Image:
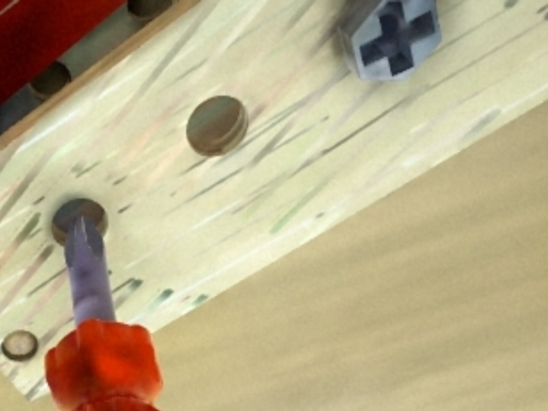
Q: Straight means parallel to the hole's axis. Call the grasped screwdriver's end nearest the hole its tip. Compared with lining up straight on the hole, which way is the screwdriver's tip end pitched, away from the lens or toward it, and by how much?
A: Toward the lens, 6°
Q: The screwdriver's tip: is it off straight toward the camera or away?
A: Toward, by 6°.
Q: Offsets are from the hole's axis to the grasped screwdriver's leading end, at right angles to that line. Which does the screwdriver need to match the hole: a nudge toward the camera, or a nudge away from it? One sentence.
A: It needs a nudge away from the camera.
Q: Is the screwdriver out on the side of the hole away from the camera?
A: No
